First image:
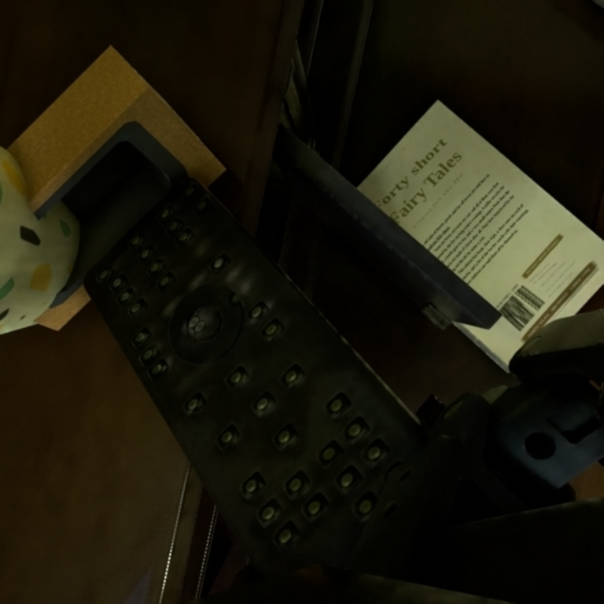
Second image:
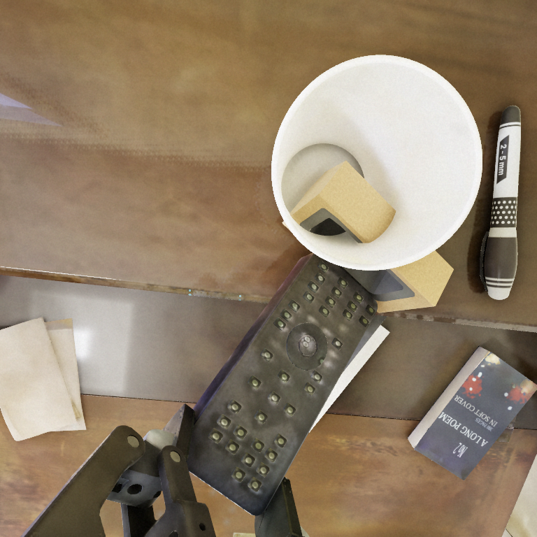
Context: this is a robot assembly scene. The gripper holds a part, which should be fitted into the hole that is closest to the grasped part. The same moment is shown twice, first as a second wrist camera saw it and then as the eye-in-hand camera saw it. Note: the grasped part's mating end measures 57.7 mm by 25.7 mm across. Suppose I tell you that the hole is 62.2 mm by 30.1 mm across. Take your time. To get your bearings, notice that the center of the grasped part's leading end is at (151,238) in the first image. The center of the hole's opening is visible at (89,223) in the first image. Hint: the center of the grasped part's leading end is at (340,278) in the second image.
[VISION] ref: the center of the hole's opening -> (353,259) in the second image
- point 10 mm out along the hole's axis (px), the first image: (99,240)
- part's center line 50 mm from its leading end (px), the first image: (217,325)
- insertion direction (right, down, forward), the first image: [-0.56, -0.66, 0.50]
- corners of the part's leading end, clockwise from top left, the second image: (303,256), (321,248), (379,302), (357,305)
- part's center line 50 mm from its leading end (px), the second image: (301,339)
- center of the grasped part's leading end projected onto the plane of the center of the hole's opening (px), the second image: (342,276)
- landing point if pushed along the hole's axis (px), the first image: (149,234)

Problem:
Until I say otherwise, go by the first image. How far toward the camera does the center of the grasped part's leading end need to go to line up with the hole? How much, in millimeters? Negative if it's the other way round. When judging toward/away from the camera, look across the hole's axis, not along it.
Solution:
19.8

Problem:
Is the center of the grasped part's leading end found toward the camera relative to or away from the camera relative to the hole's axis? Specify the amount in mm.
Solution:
away, 19.8 mm

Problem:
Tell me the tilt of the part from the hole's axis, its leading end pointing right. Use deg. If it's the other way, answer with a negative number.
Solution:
-1

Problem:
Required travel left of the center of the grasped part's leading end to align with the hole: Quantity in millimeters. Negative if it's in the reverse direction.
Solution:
15.8

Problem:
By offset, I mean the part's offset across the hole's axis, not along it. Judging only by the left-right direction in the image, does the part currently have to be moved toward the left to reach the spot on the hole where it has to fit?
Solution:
Yes

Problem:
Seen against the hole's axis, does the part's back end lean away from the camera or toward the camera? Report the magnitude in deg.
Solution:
0 deg

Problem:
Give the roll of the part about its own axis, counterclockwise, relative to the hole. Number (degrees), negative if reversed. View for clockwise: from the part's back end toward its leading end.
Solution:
-1

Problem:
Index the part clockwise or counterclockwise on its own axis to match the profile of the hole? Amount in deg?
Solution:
counterclockwise, 1 deg

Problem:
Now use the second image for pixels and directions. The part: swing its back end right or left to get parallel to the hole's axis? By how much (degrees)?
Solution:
left, 1 deg
